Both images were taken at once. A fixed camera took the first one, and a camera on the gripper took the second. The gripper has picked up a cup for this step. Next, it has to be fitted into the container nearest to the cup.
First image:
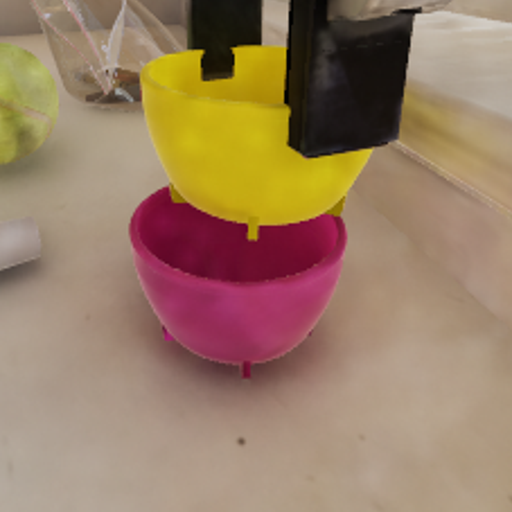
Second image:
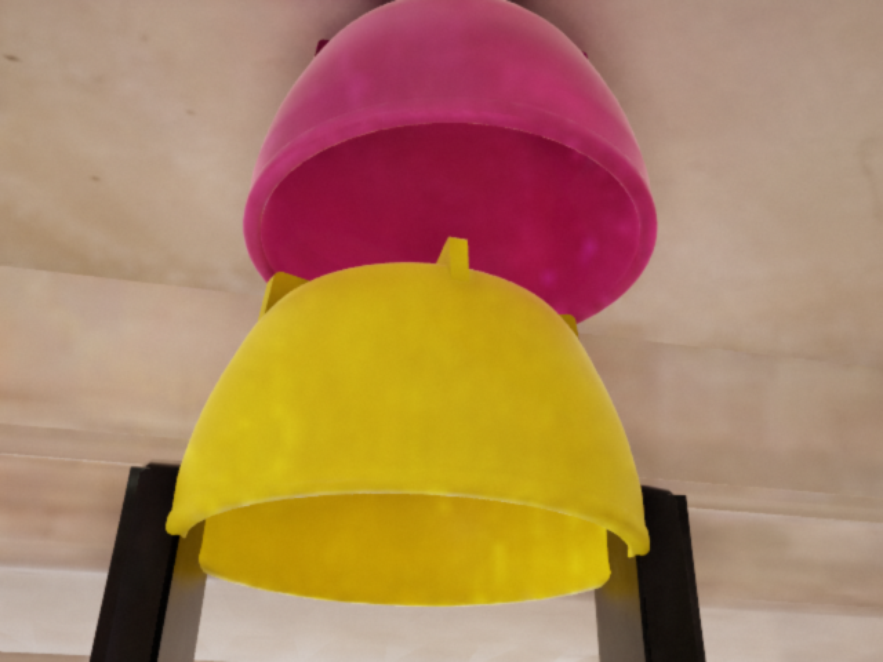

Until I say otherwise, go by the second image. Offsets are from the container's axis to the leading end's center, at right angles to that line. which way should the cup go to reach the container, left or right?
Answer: right
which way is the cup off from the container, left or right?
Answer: left
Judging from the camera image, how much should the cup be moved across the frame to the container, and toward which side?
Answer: 4.5 mm toward the right
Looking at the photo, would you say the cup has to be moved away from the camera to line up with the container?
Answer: No
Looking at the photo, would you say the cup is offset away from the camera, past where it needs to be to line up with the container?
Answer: Yes
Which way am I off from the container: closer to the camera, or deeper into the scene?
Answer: Deeper into the scene.
